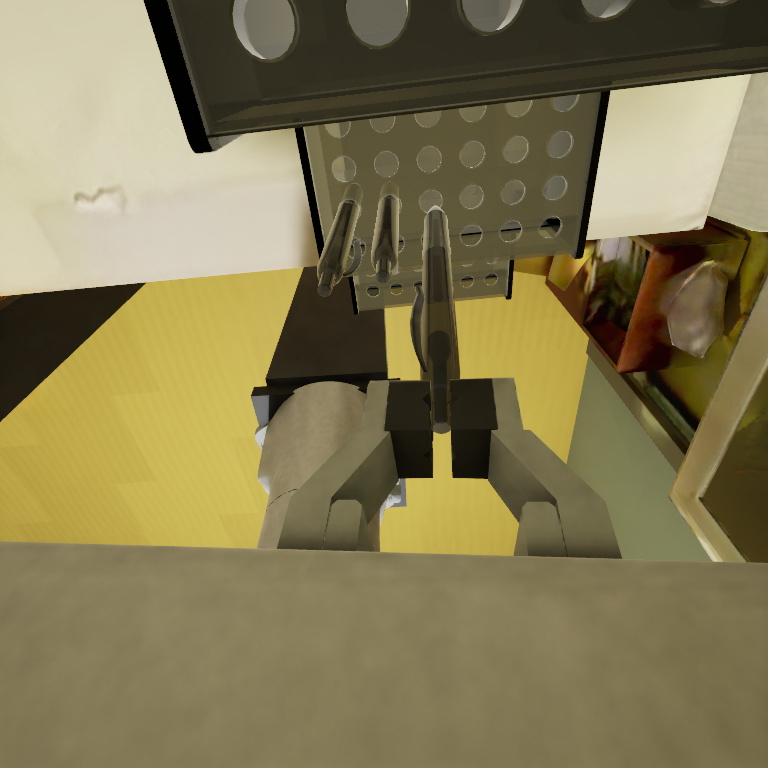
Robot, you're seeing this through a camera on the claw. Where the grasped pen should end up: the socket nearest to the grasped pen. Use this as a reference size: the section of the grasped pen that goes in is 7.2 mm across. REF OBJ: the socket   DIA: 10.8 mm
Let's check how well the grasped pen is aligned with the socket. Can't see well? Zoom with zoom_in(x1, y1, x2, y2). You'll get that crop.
zoom_in(380, 150, 480, 250)
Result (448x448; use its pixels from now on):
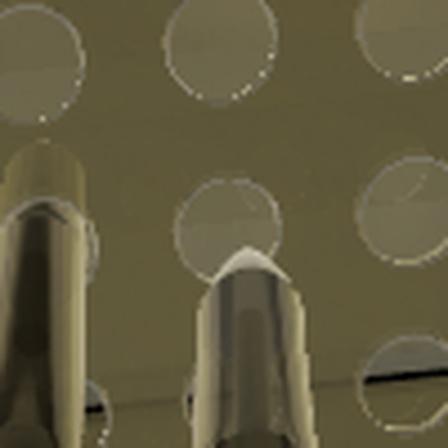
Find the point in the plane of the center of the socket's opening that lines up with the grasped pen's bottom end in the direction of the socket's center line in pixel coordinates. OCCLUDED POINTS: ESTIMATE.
[231, 225]
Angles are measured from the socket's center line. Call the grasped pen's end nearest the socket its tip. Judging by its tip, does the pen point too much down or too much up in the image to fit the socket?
up
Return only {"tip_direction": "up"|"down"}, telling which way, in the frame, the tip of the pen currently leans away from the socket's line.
{"tip_direction": "up"}
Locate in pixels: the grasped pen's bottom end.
[248, 263]
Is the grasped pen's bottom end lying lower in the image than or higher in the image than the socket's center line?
higher
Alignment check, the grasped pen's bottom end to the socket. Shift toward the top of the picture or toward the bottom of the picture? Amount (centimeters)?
0.08 cm down
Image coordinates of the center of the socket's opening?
[228, 233]
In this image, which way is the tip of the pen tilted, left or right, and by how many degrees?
Right, 6 degrees
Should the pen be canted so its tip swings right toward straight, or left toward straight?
Left
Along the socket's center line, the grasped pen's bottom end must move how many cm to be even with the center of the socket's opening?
Unclear when looking along the axis: roughly 0.00 to 2.30 cm. A side view would help.
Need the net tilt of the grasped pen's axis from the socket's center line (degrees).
8
